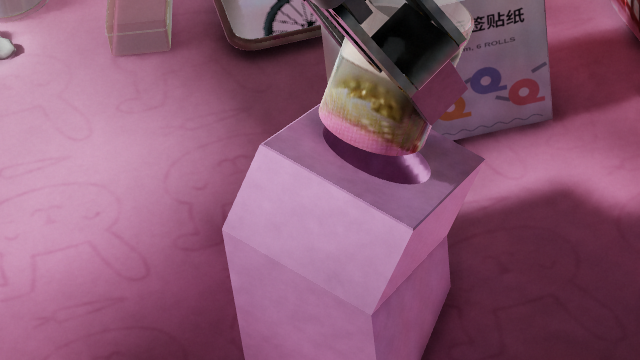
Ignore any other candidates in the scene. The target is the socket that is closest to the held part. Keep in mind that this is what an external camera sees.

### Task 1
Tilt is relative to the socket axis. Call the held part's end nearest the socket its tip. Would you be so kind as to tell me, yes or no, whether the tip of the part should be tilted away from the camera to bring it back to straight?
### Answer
No
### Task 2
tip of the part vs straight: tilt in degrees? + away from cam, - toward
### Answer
+4.4°
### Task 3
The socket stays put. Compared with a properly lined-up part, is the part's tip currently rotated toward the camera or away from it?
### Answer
The tip is rotated 4.4° away from the camera.
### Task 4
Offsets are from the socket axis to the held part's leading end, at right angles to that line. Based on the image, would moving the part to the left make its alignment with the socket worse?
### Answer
Yes
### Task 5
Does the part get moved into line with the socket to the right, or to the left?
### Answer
right
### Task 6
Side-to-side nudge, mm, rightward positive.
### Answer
7.1 mm
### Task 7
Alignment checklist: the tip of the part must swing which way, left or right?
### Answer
left
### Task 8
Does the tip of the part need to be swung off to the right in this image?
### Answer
No.
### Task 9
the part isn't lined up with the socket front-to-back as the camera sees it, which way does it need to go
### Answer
forward, toward the camera
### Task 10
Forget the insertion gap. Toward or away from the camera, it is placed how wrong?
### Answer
Too far away from the camera
